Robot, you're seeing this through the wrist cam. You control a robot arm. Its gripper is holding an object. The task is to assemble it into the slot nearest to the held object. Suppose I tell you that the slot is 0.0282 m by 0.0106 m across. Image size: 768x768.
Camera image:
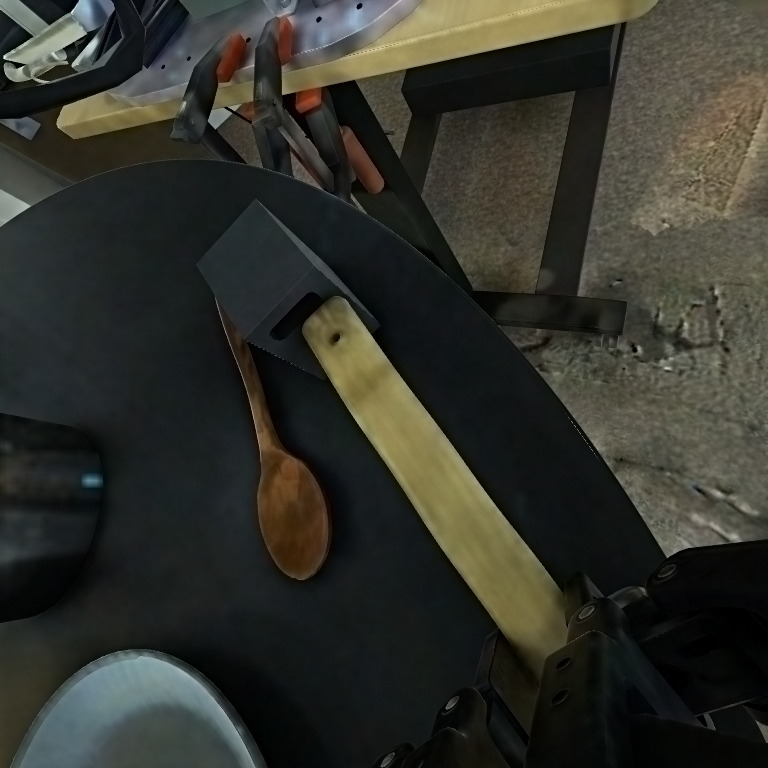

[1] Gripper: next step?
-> Tilt the object's tail end 3° to the right, pivoting on its leading end. Move the object 10.4 mm to the left and 3.8 mm nearer to the camera. Then push it straight in.
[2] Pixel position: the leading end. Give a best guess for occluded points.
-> [320, 310]
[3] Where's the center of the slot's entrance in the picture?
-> [295, 316]
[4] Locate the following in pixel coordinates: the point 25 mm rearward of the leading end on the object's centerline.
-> [346, 348]
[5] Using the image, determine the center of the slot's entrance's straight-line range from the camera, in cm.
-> 20.0 cm
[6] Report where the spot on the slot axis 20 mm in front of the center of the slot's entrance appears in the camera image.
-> [317, 345]
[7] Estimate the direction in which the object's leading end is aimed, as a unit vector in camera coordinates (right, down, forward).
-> [-0.51, -0.72, 0.48]
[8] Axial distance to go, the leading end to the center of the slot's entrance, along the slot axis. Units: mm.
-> 2.5 mm
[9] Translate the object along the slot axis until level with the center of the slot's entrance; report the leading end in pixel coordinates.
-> [317, 307]
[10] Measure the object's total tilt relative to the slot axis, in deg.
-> 3°
